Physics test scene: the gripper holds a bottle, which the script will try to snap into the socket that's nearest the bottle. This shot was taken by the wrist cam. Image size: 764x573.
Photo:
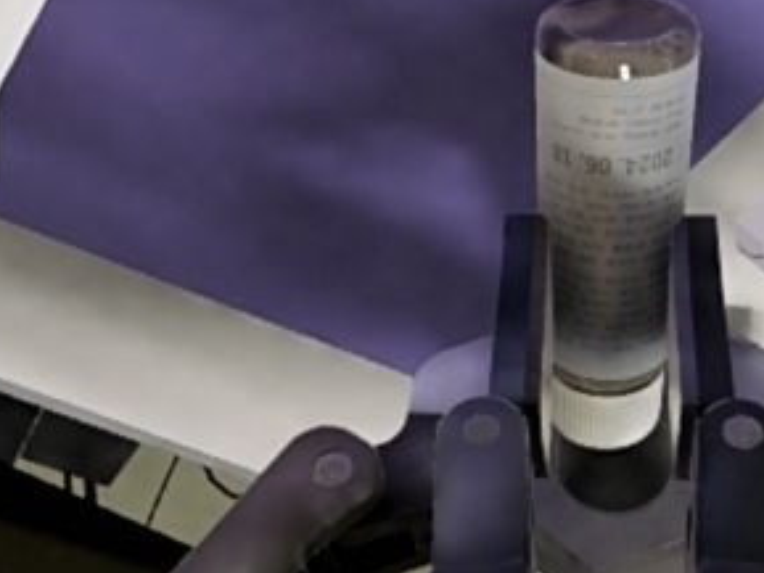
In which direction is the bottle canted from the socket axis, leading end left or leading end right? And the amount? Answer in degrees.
Left, 2 degrees
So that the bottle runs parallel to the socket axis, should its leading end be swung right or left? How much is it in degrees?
Right, 2 degrees
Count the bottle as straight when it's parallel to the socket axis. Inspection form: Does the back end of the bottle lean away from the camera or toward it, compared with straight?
The back end leans 16° away from the camera.
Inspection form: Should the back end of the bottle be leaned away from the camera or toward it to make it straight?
The back end should be leaned 16° toward the camera.
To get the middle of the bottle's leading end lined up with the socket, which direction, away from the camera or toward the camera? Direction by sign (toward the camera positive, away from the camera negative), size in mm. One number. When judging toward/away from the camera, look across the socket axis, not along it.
-0.2
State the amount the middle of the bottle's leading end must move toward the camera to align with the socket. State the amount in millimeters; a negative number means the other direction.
-0.2
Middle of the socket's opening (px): (613, 457)
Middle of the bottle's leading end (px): (604, 411)
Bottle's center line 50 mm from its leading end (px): (612, 185)
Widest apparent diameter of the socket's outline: 120 px
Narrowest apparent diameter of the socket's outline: 106 px
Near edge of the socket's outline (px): (614, 512)
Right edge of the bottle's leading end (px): (658, 412)
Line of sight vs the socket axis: 27 degrees
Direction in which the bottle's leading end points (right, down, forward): [0.00, 0.78, 0.63]
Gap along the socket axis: 19.7 mm
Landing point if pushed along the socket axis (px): (604, 458)
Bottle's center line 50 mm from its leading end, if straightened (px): (601, 246)
